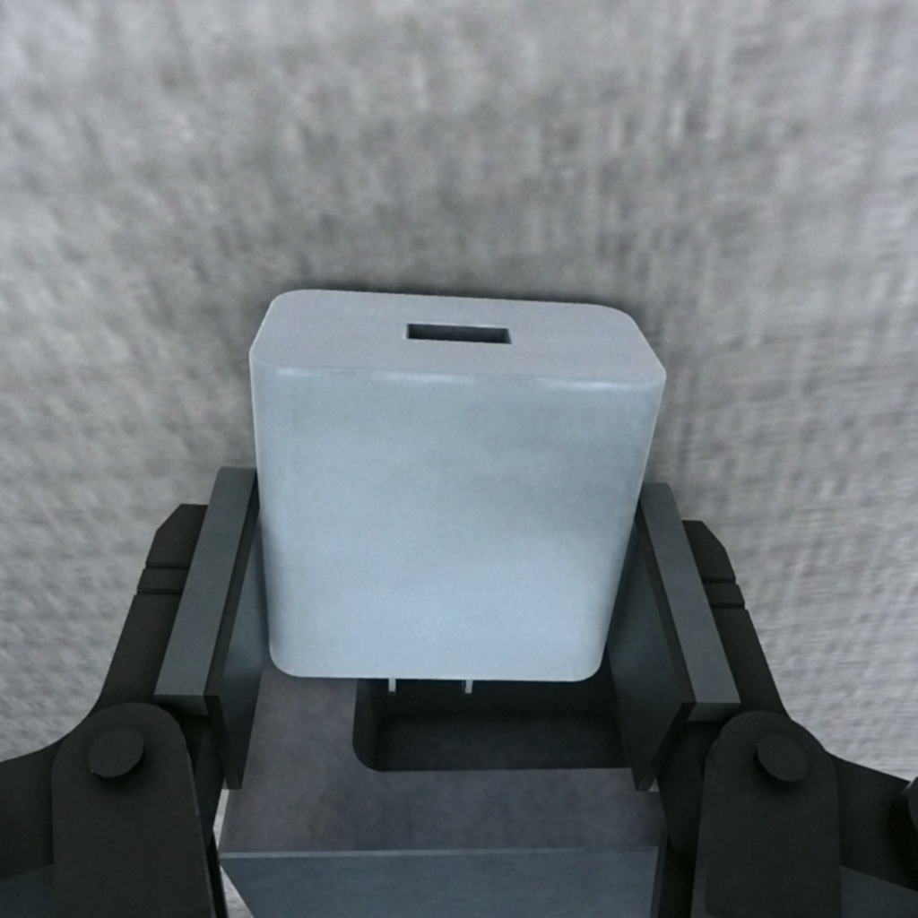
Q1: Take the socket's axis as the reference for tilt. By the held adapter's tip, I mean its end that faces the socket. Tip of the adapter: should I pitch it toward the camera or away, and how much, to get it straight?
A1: Away, 14°

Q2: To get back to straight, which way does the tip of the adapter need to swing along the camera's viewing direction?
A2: Away from the camera

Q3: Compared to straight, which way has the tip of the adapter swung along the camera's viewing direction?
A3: Toward the camera

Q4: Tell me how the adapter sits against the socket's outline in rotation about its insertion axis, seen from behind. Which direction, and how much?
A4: Counterclockwise, 2 degrees

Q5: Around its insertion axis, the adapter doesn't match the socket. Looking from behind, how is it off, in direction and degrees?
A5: Counter-clockwise by 2°

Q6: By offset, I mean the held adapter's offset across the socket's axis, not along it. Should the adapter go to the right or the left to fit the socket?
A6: It should go to the right.

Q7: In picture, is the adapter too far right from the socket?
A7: No

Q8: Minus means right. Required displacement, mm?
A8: -12.7 mm

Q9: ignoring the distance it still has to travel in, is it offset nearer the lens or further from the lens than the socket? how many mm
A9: nearer the lens, 1.7 mm

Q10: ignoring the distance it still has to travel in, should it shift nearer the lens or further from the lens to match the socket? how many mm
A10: further from the lens, 1.7 mm

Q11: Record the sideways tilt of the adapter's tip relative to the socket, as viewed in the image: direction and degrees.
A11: Left, 5°

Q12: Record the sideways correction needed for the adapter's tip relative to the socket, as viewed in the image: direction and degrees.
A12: Right, 5°
